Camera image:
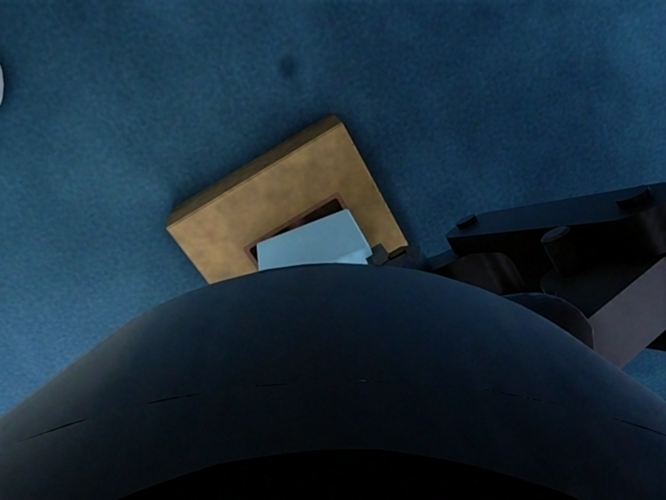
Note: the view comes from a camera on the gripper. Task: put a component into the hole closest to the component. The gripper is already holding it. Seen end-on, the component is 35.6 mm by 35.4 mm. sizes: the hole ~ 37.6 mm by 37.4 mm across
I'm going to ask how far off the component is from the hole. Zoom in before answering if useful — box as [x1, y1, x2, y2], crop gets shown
[220, 100, 490, 370]
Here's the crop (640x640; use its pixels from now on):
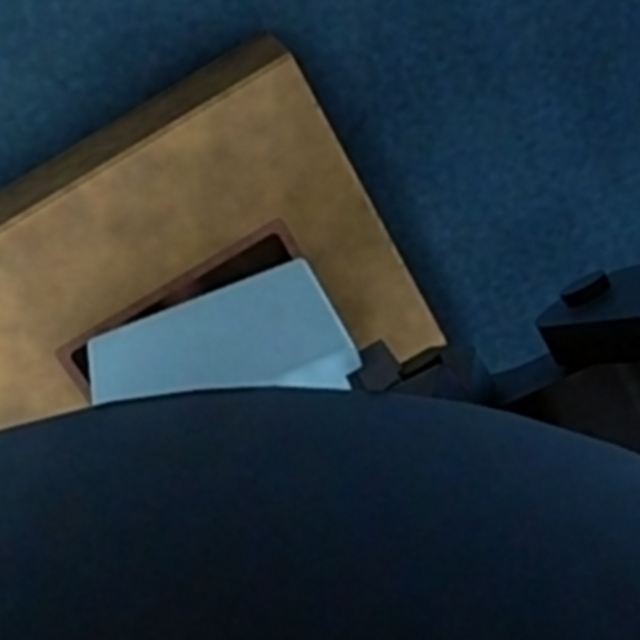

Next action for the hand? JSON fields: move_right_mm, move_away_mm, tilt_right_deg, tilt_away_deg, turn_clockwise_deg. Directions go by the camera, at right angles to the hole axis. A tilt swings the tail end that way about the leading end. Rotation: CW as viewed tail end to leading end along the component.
{"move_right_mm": 0.1, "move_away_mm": 0.1, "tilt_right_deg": 1, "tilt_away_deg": 1, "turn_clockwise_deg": -10}
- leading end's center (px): (233, 394)
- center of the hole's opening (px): (230, 384)
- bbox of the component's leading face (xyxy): [85, 254, 370, 523]
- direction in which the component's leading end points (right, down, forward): [-0.16, -0.39, 0.91]
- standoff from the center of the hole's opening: 3.8 mm
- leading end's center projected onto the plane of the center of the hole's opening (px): (229, 384)
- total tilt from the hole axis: 1°
